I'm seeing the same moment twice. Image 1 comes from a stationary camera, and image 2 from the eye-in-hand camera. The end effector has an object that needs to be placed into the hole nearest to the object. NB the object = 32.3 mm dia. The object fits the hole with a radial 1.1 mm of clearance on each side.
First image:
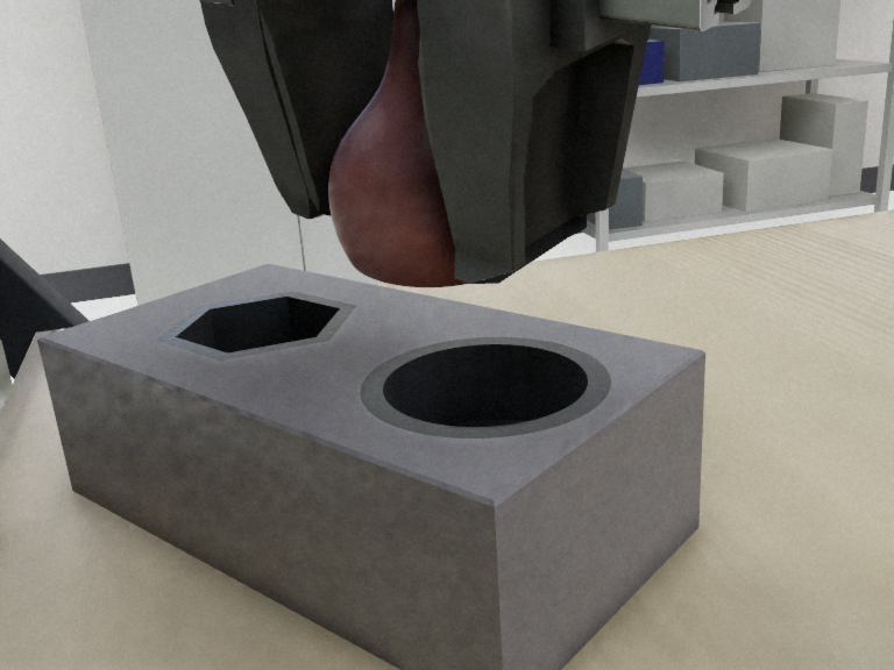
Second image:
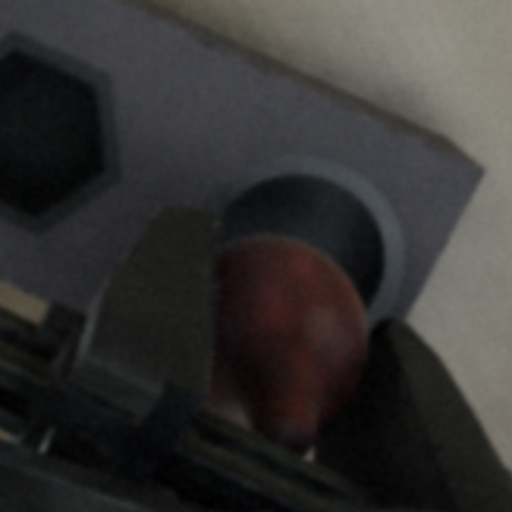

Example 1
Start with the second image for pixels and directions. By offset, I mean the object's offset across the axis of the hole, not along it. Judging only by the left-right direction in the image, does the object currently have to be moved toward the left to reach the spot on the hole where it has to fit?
No
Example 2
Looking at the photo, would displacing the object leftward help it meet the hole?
No
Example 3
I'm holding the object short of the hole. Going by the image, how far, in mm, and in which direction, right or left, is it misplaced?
6.6 mm, left
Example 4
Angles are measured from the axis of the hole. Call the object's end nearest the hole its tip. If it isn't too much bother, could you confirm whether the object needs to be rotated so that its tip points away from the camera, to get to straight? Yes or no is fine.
Yes
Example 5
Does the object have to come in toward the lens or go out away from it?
in
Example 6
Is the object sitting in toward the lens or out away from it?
out
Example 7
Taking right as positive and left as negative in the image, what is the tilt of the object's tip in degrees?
-3°
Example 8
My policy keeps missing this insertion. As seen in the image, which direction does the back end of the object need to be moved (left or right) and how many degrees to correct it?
Left, 3 degrees
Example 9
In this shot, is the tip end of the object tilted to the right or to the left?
It's tilted to the left.
